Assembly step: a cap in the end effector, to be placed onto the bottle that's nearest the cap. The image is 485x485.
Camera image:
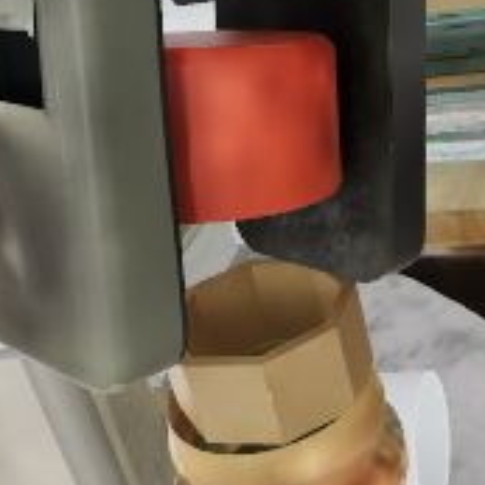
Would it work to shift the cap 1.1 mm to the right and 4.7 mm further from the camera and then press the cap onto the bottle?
Not yet. Tilt the cap's tail end 13° to the left and 9° nearer to the camera, pivoting on its leading end. Then make that move, and push it straight on.
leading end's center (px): (208, 187)
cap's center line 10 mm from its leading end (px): (201, 74)
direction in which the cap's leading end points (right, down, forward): [0.02, 0.96, 0.27]
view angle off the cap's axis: 77°
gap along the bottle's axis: 15.8 mm
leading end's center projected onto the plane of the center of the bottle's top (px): (251, 332)
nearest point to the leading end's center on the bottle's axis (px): (214, 166)
